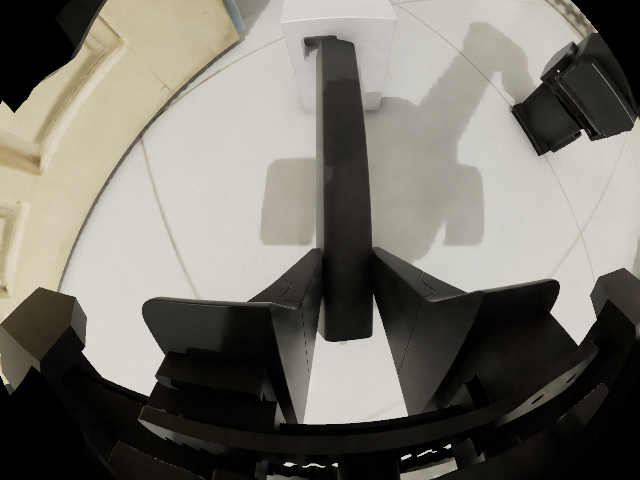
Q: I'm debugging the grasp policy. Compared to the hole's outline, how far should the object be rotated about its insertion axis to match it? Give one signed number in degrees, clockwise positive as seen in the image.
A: -18°

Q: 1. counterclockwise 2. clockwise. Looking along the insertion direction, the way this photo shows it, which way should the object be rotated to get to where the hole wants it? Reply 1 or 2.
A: 1

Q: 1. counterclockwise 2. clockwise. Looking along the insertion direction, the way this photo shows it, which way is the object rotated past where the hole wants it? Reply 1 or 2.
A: 2

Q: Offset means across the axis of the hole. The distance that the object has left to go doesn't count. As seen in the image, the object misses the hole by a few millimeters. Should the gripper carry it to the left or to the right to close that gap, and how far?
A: To the left, 9 mm

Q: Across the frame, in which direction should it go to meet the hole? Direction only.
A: left

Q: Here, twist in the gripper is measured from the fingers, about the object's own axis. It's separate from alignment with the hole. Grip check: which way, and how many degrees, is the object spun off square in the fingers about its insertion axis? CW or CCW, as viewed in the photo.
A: CW 14°

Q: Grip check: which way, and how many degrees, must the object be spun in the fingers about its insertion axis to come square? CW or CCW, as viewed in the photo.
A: CCW 14°

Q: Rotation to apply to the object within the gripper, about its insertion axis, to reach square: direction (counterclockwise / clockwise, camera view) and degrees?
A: counterclockwise, 14°
